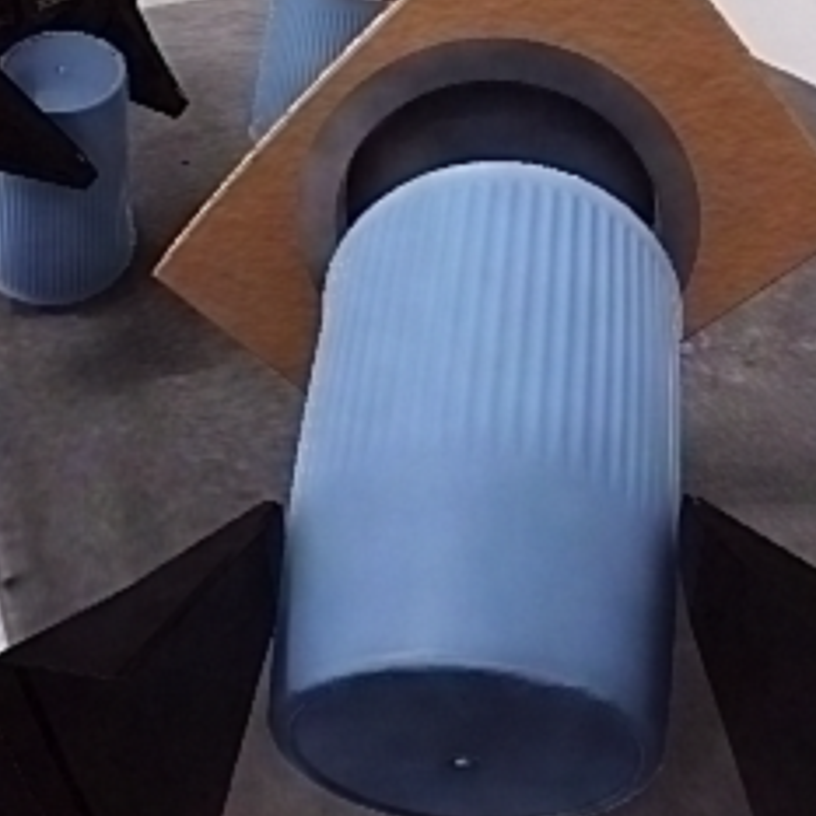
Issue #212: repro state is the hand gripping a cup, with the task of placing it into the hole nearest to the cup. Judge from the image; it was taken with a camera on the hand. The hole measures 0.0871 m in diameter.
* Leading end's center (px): (501, 327)
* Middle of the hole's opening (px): (495, 236)
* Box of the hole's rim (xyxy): [335, 80, 658, 365]
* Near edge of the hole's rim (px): (511, 80)
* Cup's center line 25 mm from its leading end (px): (495, 395)
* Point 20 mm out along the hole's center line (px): (491, 275)
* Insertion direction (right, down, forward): [0.04, -0.65, 0.76]
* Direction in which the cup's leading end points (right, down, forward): [0.04, -0.64, 0.76]
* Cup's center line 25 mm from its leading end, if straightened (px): (495, 396)
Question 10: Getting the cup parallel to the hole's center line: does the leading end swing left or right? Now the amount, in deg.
0.3 deg left
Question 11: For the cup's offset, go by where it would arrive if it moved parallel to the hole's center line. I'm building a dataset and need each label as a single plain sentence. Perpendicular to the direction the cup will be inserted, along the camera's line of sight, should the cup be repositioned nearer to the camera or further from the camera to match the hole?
It should be repositioned nearer to the camera.
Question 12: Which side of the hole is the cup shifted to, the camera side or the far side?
The far side, 5 mm.
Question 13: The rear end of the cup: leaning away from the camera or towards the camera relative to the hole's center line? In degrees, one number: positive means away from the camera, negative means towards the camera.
-0.7
